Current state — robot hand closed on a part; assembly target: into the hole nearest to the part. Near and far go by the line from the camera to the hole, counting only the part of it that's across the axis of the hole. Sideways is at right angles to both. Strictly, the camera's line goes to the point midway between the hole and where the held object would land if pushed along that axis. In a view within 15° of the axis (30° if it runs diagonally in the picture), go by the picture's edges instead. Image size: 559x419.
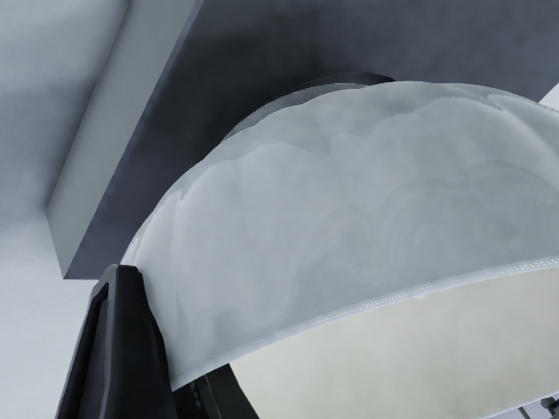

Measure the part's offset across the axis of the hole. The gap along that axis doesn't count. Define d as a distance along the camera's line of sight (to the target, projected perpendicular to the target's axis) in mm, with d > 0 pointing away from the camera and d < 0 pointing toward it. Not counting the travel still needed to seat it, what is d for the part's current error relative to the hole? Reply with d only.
-16.0
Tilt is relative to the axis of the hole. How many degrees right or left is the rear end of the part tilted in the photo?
10° left.
